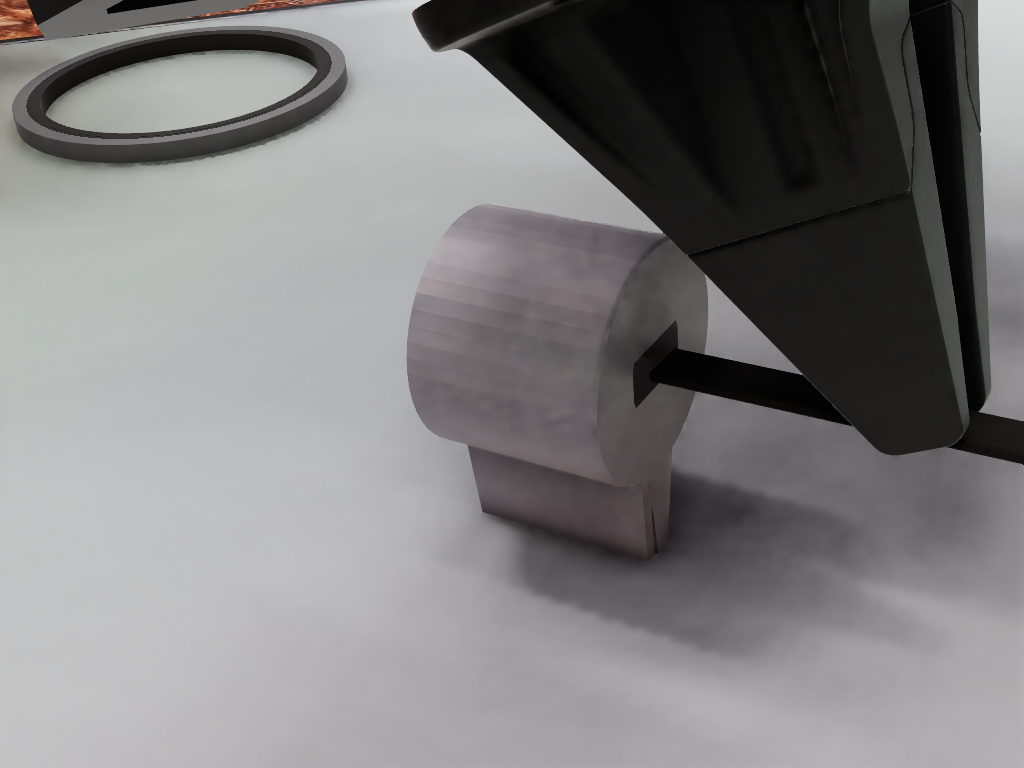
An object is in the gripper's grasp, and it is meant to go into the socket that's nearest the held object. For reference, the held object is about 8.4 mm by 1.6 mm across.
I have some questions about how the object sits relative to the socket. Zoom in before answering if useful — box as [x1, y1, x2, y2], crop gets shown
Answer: [620, 200, 900, 480]
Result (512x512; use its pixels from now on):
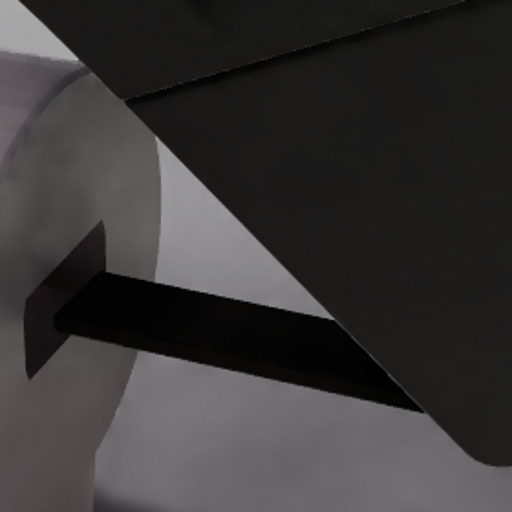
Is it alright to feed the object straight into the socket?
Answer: Not yet. Turn the object 4.7° counterclockwise, as seen from its tail end. Then push it straight in.
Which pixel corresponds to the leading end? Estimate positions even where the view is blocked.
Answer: (75, 300)
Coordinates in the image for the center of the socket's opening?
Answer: (66, 299)
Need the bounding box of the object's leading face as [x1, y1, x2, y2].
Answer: [51, 268, 98, 332]
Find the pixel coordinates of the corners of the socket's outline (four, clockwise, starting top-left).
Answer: (105, 215), (106, 295), (26, 384), (22, 302)
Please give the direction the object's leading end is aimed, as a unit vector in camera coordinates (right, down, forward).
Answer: [-0.87, -0.21, 0.45]
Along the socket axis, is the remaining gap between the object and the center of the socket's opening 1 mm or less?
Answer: Yes
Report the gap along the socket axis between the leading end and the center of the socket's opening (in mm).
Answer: 0.8 mm
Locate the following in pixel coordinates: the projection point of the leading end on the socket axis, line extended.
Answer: (75, 301)
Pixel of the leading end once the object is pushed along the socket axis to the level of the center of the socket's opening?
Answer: (65, 297)
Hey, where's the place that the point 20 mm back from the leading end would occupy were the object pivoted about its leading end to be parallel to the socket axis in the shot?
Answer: (326, 357)
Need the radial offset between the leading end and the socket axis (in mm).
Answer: 0.2 mm
